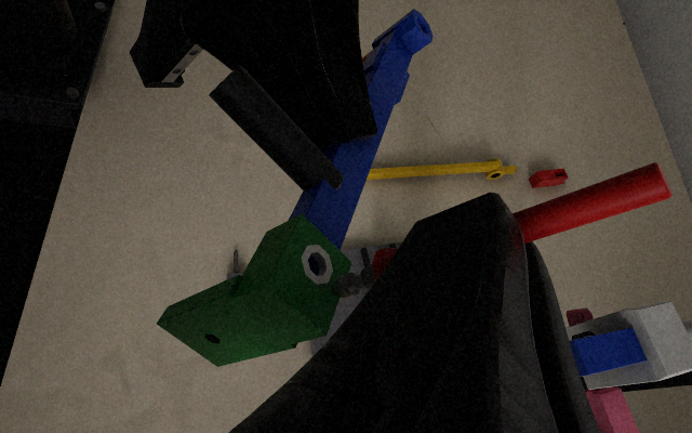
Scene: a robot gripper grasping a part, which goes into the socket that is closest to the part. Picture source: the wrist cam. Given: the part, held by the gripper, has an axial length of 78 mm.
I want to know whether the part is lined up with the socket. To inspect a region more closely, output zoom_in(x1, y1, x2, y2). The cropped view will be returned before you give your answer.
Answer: zoom_in(290, 240, 410, 360)
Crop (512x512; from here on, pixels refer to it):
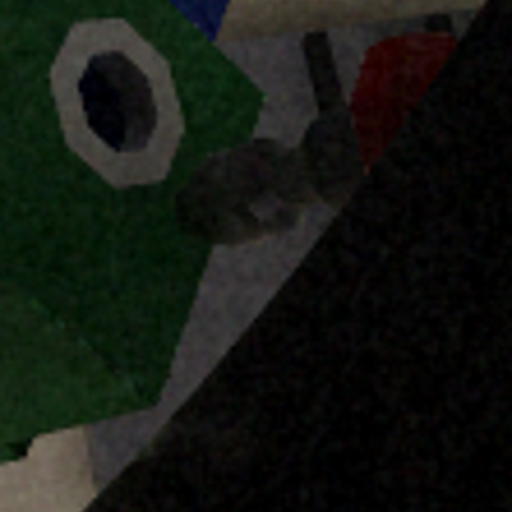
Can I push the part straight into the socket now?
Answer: No. Shift the part 8.2 mm up in the image. Then slide it straight in.
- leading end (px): [188, 213]
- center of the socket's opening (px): [117, 102]
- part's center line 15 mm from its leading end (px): [367, 153]
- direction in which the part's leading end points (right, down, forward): [-0.72, 0.33, 0.61]
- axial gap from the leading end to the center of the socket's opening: 3.0 mm
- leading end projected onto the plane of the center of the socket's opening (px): [156, 223]
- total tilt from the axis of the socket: 0°
